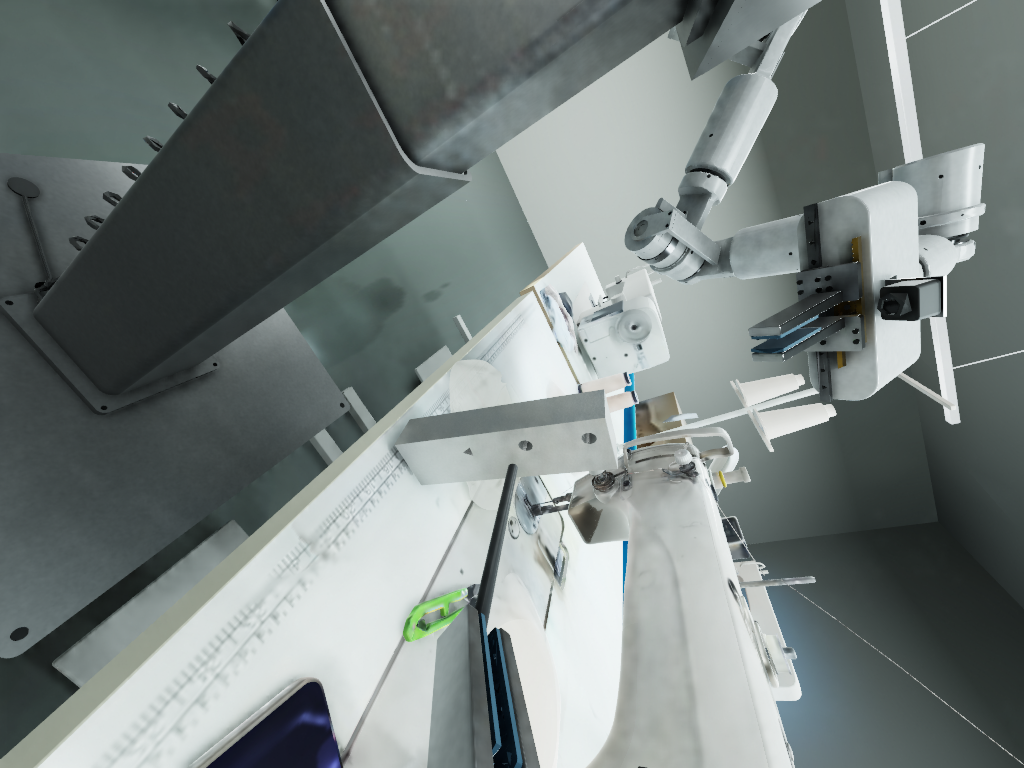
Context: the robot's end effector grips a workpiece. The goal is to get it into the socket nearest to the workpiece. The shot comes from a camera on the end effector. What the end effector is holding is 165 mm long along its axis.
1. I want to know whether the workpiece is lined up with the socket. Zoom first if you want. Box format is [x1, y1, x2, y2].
[470, 410, 570, 510]
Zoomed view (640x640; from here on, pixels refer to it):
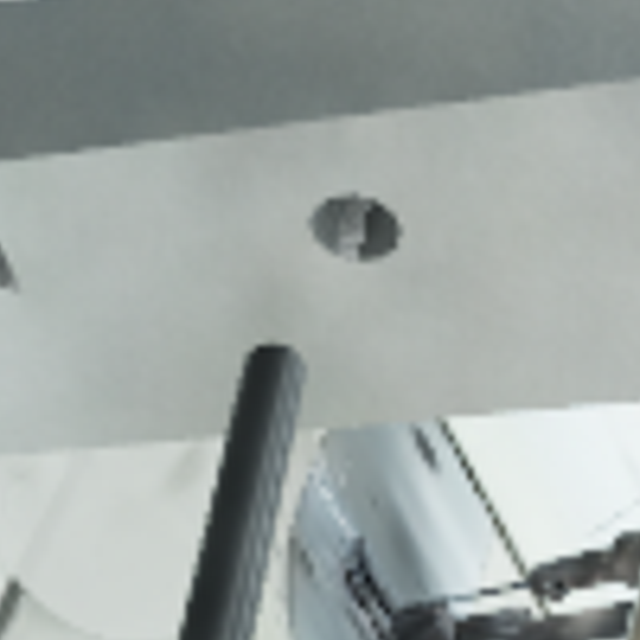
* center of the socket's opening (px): (355, 228)
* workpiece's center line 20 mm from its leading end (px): (250, 482)
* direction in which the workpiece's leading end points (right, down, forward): [0.13, -0.38, 0.92]
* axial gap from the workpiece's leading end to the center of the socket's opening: 22.3 mm
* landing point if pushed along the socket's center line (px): (308, 227)
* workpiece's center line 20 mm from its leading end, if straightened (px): (240, 514)
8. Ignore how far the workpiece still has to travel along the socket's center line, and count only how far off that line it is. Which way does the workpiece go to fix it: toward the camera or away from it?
Toward the camera, 1.6 mm.
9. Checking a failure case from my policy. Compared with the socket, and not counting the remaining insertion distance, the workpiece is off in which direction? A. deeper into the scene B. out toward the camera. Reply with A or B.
A
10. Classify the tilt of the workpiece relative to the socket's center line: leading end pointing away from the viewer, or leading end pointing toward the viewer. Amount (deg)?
13° away
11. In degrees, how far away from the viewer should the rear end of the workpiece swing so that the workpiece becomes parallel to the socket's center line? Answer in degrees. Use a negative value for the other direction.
13
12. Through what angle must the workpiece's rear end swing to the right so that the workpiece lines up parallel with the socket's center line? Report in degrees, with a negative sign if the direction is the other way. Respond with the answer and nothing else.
-1
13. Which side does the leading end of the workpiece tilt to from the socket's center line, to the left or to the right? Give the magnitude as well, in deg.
1° left
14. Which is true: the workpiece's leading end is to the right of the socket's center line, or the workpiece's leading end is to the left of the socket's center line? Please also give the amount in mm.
5.4 mm left
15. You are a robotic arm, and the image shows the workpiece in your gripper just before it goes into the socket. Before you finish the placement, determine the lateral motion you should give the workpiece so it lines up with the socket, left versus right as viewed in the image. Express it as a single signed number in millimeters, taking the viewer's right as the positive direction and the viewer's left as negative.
+5.4 mm
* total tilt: 14°
